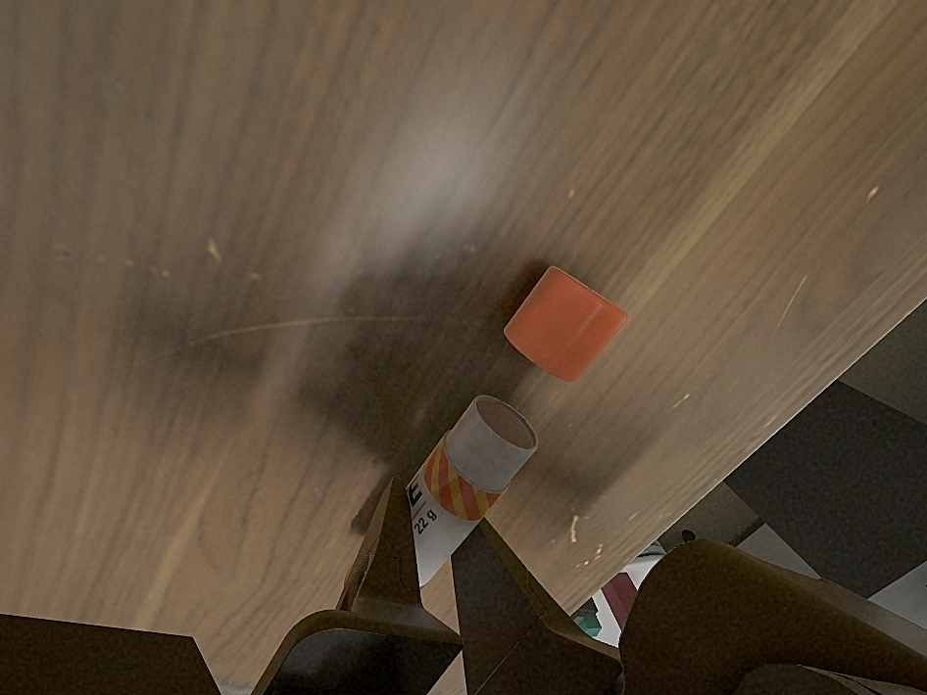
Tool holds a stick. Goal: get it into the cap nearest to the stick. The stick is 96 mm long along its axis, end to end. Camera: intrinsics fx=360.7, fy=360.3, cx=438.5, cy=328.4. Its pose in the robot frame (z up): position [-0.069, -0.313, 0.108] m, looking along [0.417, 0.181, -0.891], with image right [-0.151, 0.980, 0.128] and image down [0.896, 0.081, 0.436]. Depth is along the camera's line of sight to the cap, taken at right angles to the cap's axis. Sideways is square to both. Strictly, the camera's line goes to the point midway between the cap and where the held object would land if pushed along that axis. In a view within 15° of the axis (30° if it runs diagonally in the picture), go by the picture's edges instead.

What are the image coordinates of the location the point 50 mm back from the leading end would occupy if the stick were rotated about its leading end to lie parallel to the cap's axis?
(428, 518)
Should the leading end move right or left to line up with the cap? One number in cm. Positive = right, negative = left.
-0.5
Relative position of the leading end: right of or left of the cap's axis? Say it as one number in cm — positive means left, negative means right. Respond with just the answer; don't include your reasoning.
-0.5
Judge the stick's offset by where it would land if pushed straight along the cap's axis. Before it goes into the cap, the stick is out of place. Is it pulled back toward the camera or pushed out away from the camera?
Pulled back
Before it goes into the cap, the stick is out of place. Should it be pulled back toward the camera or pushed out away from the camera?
Pushed out
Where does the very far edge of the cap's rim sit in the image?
(545, 347)
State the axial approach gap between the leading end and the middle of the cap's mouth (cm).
2.3 cm
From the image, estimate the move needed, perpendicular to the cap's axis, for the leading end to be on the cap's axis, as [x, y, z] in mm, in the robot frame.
[-0.3, -0.6, -6.9]
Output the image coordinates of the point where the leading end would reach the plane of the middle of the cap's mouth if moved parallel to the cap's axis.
(549, 366)
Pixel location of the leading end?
(506, 420)
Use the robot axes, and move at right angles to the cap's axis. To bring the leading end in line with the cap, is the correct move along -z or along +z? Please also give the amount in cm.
-z, 0.7 cm
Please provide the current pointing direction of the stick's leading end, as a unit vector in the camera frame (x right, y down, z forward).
[0.50, -0.80, -0.32]
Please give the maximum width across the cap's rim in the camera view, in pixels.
82 px
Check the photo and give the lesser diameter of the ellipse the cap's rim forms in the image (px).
18 px
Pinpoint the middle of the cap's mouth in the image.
(539, 353)
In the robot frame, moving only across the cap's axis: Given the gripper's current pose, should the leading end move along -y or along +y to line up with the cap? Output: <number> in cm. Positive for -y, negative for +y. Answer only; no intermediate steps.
0.1
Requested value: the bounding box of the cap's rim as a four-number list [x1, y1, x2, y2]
[505, 329, 573, 380]
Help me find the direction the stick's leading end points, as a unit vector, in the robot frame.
[-0.93, 0.37, 0.00]
